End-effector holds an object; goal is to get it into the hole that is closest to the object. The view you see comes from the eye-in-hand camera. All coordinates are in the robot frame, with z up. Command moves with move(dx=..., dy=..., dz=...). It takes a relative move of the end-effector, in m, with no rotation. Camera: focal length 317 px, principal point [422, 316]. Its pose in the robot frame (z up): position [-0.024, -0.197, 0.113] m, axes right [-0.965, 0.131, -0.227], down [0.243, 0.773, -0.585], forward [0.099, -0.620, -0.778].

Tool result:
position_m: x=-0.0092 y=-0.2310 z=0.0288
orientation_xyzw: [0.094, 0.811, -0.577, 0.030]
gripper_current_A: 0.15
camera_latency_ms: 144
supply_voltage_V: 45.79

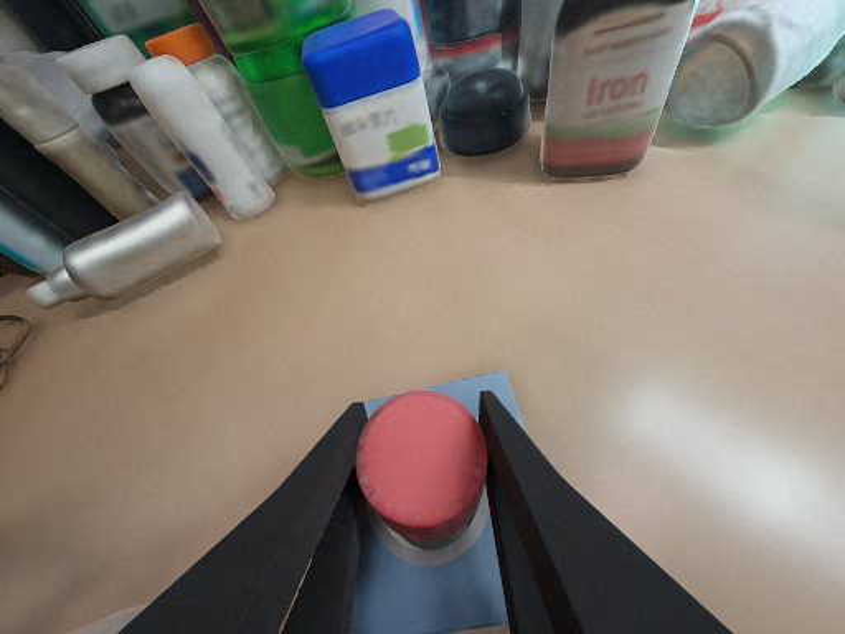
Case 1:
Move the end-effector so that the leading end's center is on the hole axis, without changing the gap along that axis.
move(dx=0.0033, dy=0.0004, dz=0.0000)
